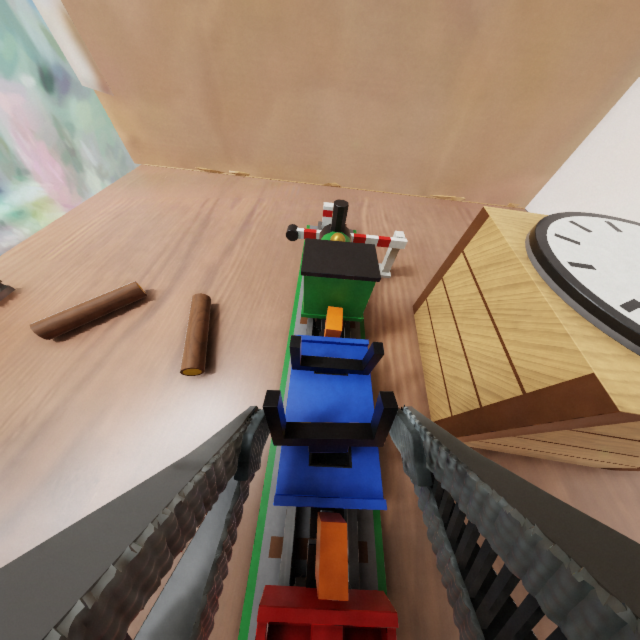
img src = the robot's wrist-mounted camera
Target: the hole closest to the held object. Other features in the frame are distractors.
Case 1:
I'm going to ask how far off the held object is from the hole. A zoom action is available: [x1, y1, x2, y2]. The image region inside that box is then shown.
[230, 350, 390, 510]
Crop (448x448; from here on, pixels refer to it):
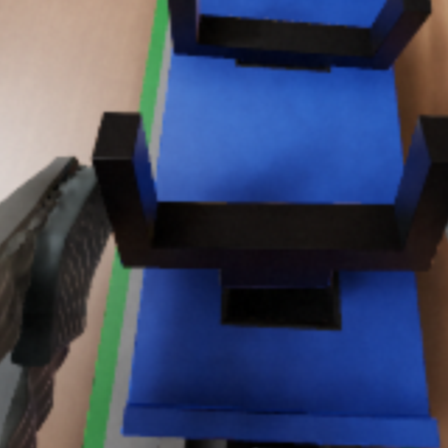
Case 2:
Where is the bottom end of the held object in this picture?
x=273, y=268
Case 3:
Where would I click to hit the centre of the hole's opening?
x=281, y=291
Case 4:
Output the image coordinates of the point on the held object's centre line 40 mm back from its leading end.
x=280, y=147
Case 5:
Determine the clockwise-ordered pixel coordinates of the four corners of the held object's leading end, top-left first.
x=223, y=248, x=322, y=249, x=326, y=291, x=221, y=289
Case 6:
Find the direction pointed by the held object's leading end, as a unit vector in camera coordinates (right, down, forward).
[0.00, 0.81, 0.58]
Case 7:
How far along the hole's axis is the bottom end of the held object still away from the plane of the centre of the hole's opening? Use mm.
Unclear when looking along the axis: roughly 7 to 22 mm. A look from the side would help.
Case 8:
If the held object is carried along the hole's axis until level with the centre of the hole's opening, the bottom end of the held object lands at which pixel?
x=268, y=272
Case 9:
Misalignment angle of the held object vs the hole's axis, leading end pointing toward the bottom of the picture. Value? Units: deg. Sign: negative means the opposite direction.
19.5
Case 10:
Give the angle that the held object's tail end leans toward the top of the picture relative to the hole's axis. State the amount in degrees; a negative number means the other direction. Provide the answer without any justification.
19.5
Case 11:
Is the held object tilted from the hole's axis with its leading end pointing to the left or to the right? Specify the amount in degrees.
right, 3.9 degrees
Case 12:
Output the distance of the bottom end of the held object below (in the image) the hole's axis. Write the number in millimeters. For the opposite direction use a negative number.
-3.3
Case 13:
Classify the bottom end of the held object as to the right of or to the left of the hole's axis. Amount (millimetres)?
left, 2.5 mm
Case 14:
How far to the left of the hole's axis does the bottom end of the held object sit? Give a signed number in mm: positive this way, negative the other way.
2.5
